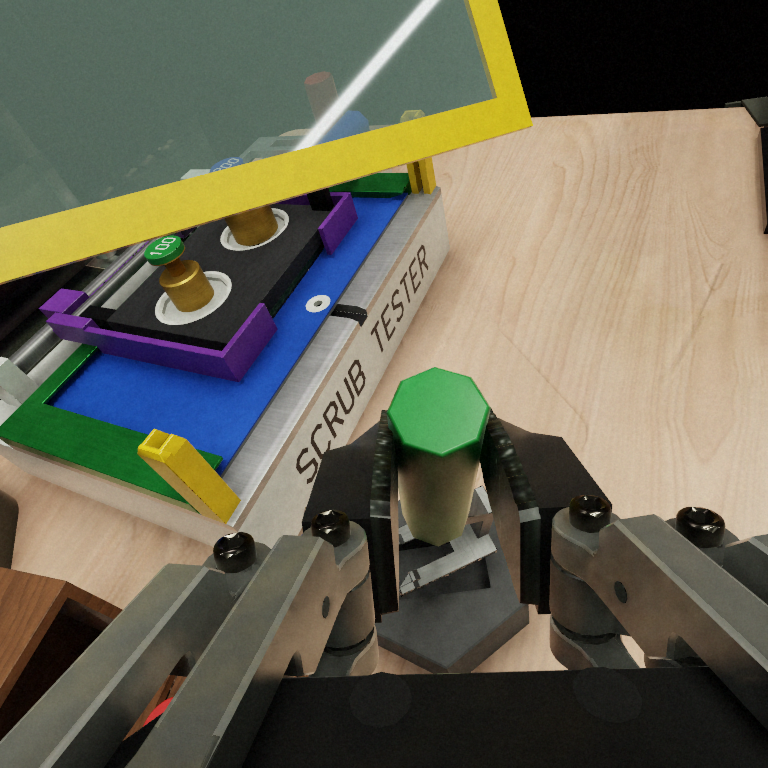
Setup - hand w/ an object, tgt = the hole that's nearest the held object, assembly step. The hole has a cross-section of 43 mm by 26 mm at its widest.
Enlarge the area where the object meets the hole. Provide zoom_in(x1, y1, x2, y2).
zoom_in(200, 240, 630, 670)
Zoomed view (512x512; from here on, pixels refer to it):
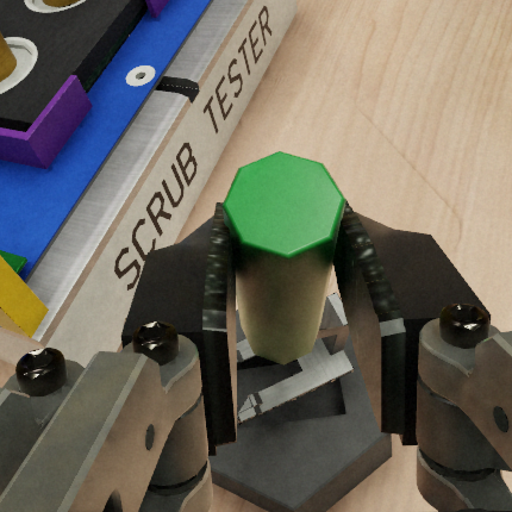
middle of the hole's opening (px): (278, 385)
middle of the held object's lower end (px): (281, 364)
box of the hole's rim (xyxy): [218, 342, 346, 430]
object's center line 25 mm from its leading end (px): (281, 343)
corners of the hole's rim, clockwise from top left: (218, 359), (332, 342), (346, 414), (221, 430)
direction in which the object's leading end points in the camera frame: [0.08, 0.52, 0.85]
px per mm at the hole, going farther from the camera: 2.8
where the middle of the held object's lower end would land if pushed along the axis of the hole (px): (288, 384)

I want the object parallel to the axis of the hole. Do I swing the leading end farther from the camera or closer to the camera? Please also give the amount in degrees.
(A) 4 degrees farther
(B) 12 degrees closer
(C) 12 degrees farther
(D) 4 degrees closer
B

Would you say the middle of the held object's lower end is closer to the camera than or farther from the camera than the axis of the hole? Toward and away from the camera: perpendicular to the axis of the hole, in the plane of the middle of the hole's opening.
closer

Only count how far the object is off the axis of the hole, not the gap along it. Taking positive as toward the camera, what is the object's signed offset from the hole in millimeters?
+1.1 mm

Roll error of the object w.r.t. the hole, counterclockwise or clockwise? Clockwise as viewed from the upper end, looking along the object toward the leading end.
counterclockwise

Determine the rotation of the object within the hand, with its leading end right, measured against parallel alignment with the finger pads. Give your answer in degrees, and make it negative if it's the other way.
0

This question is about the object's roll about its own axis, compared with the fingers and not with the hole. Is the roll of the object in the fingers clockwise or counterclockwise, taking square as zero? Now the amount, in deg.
22 degrees counterclockwise

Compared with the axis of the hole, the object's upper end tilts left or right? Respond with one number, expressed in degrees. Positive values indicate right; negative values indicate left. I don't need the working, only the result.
+5

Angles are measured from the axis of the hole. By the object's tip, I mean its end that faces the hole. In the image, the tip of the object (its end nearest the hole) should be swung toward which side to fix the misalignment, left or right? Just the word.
right
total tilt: 13 degrees
